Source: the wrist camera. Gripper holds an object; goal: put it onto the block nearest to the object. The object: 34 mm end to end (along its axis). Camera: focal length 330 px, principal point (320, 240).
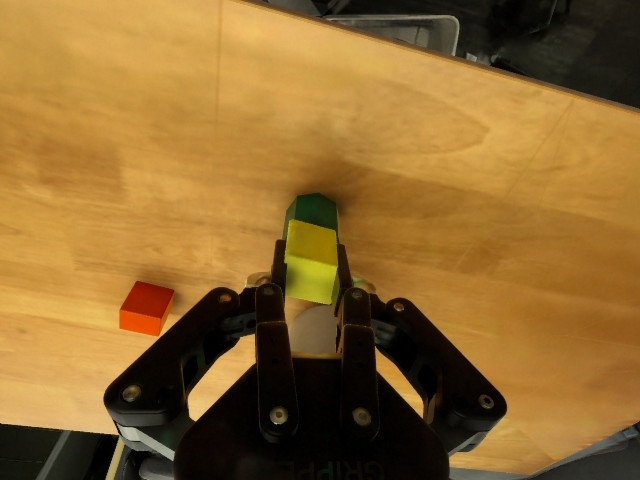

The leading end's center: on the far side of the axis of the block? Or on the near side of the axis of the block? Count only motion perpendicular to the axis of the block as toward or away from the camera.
Near side
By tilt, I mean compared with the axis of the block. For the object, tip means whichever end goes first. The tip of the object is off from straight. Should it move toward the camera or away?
toward
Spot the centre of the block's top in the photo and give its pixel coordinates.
(311, 248)
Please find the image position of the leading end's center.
(310, 243)
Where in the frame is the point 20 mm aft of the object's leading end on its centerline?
(310, 264)
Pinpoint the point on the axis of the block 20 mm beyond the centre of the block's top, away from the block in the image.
(310, 270)
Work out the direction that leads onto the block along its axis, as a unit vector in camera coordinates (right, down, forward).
[0.01, -0.64, 0.77]
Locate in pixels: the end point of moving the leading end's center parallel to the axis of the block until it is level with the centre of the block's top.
(311, 234)
